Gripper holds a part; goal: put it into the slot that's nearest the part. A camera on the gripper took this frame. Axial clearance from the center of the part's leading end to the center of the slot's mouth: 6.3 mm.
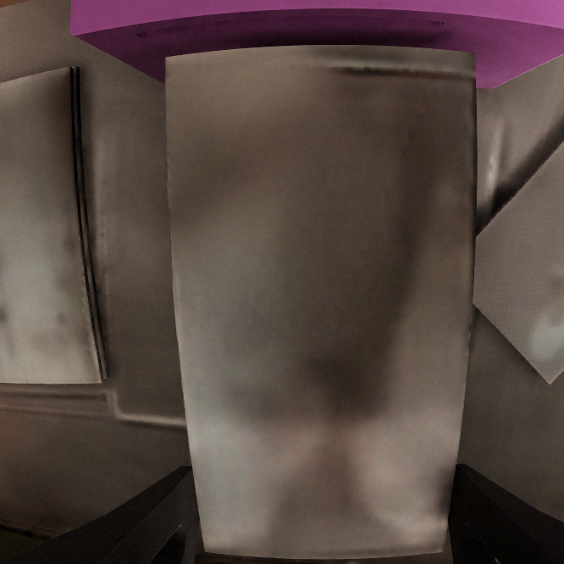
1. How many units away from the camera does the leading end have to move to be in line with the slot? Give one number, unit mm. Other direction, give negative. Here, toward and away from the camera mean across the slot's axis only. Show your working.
Leading end at (319, 47), slot at (287, 20)
Gap along the axis ≈ 6.3 mm
Pushed straight in, it lands at (319, 17)
Its miss has a component of 2.0 px towards the camera
Scale that way ≈ 1.55 px/mm
Offset = 2.0 / 1.55 = 1.3 mm
Final answer: 1.3
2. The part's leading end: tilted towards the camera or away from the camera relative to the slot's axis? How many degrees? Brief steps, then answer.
If it were straight, the part would be seen about 75° from end-on
It's seen about 74° from end-on
Its tail end leans 75 - 74 = 1° towards the camera, so its leading end points away from the camera
Final answer: away, 1 degree
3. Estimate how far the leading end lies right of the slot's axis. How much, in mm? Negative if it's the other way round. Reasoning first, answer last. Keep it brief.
Leading end at (319, 47), slot at (287, 20)
Gap along the axis ≈ 6.3 mm
Pushed straight in, it lands at (319, 17)
Its miss has a component of 31.8 px right
Scale that way ≈ 5.19 px/mm
Offset = 31.8 / 5.19 = 6.1 mm
Final answer: 6.1
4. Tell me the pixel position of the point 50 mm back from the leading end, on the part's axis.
(323, 301)
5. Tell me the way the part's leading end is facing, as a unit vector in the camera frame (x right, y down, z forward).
[-0.02, -0.96, -0.27]
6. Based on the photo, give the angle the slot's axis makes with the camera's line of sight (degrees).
72 degrees
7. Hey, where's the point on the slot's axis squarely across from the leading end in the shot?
(287, 49)
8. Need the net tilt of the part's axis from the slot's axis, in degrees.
1 degree
